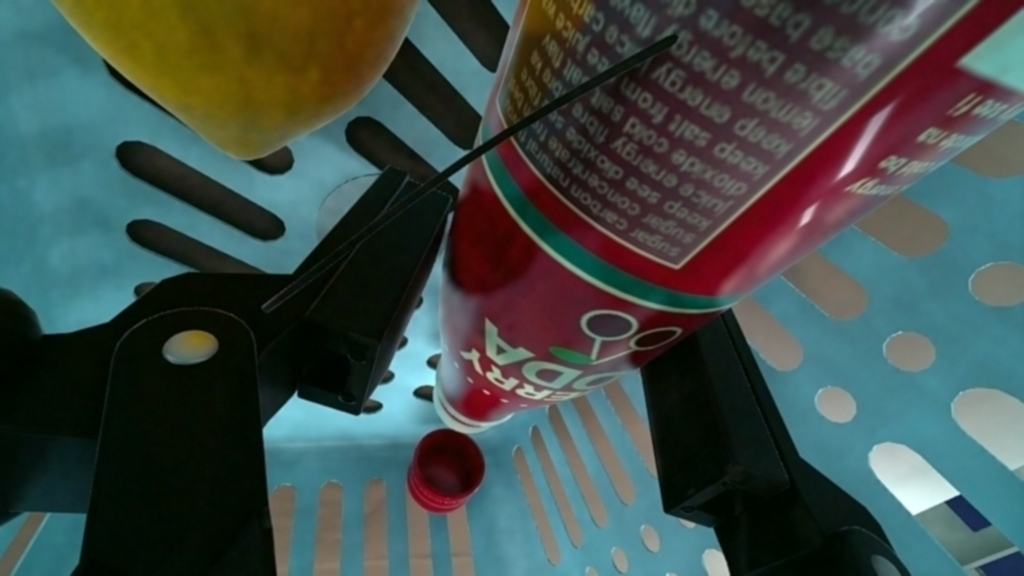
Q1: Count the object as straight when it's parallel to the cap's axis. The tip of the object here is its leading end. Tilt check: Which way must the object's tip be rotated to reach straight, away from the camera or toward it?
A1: The tip must be rotated 18° toward the camera.
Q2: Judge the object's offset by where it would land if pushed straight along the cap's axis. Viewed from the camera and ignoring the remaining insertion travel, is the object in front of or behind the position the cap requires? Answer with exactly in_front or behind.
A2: behind
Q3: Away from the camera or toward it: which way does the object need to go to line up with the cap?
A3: toward
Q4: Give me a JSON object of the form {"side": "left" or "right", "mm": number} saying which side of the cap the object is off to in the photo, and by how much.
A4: {"side": "left", "mm": 6.0}
